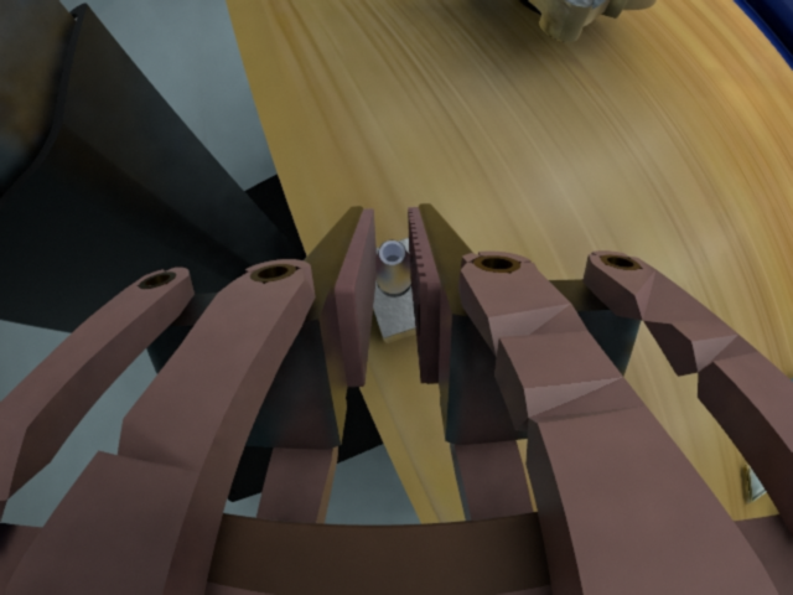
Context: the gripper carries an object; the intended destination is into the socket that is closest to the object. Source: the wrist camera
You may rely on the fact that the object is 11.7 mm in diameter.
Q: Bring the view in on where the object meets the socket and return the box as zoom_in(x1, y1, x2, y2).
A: zoom_in(330, 240, 460, 370)
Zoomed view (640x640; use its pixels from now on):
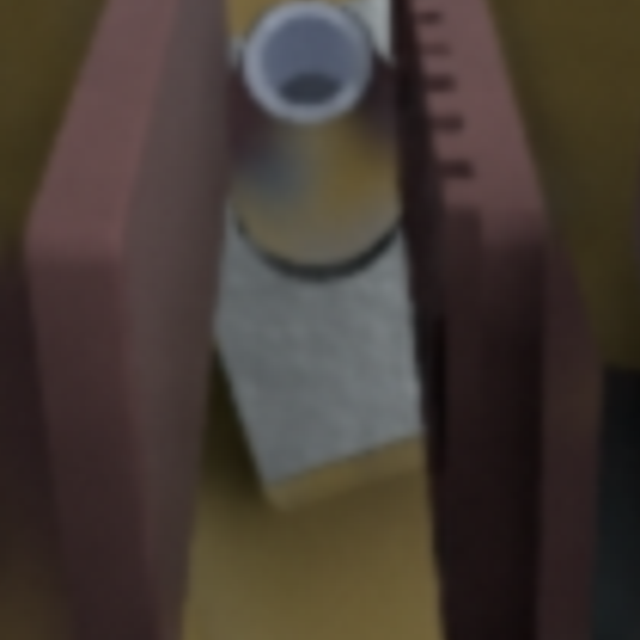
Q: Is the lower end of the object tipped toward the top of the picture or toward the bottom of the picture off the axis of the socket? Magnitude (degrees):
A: down, 0.2 degrees
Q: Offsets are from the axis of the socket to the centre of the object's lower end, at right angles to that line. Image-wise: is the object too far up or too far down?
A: Too far down
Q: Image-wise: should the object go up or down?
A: Up
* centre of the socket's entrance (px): (318, 194)
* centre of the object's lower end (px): (318, 178)
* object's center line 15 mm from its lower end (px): (312, 113)
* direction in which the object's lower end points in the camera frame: [0.02, 0.19, 0.98]
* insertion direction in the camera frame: [0.03, 0.19, 0.98]
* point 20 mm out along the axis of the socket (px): (307, 123)
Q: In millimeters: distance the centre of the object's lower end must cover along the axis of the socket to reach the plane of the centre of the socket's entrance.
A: Can't tell exactly when looking along the axis: about 9 to 24 mm. A side view would settle it.
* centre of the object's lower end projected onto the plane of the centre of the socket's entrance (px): (328, 244)
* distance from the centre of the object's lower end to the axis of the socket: 4 mm
